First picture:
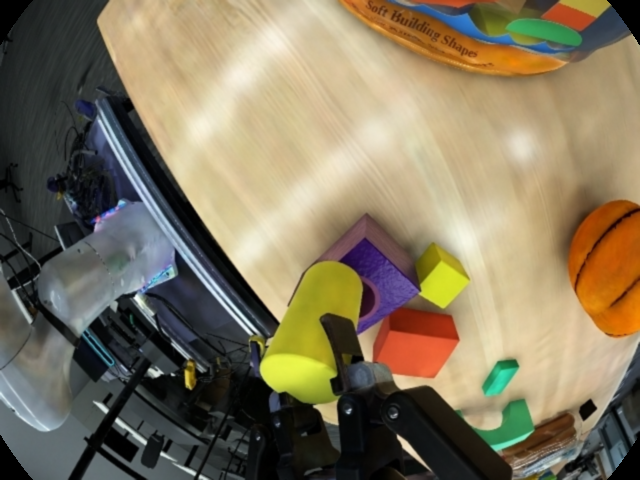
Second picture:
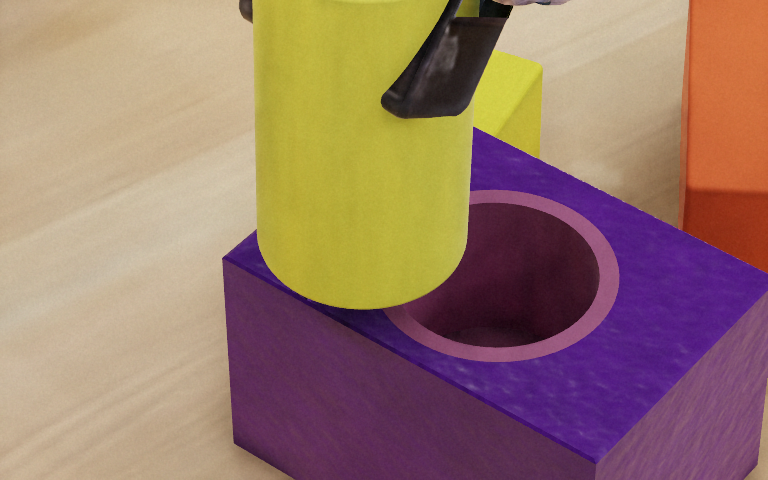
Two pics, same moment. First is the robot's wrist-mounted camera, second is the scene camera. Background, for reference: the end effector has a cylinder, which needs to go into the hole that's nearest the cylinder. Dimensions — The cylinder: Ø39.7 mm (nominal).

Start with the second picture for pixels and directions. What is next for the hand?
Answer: Shift the cylinder 26 mm to the right and 12 mm further from the camera. Then push it straight in.
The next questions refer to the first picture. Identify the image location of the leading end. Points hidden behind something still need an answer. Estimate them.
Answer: [332, 286]
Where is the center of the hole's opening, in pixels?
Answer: [348, 299]
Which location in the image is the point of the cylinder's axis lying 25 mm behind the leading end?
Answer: [325, 310]
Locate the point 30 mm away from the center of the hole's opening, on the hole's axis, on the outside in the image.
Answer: [344, 326]
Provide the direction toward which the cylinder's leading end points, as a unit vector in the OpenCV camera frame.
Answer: [0.22, -0.43, 0.88]
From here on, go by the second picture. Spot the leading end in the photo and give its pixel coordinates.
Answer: [362, 236]
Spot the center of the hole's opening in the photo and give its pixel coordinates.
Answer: [495, 273]
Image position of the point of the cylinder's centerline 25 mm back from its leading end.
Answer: [363, 139]
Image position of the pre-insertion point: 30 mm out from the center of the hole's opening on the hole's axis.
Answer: [498, 159]
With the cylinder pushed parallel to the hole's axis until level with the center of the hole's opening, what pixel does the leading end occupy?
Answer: [363, 315]
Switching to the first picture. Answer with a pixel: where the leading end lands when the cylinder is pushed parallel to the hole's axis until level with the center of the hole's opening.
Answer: [336, 269]
